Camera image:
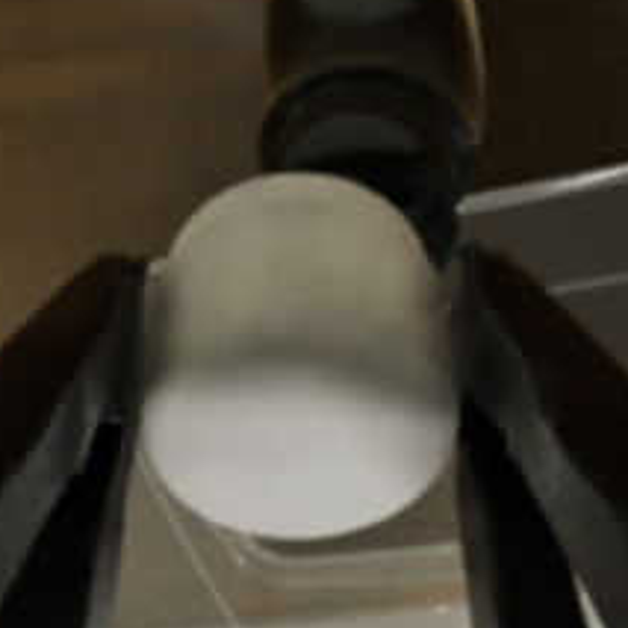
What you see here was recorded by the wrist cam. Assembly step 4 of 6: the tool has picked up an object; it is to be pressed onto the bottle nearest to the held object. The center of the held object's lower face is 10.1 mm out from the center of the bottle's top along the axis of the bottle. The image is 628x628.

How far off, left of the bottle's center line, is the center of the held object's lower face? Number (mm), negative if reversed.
6

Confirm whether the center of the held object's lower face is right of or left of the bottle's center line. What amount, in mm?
Left, 6 mm
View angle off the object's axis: 41 degrees
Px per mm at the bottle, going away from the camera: 6.7

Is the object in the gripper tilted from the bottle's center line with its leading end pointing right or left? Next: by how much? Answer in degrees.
Left, 8 degrees
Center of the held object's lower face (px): (297, 279)

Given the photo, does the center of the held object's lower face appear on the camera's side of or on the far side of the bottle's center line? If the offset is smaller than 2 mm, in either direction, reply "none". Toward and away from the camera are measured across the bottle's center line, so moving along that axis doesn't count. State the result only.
none
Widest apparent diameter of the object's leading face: 260 px
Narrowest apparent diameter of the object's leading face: 204 px
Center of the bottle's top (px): (357, 227)
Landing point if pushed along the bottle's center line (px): (308, 223)
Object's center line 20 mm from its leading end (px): (300, 428)
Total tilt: 8 degrees
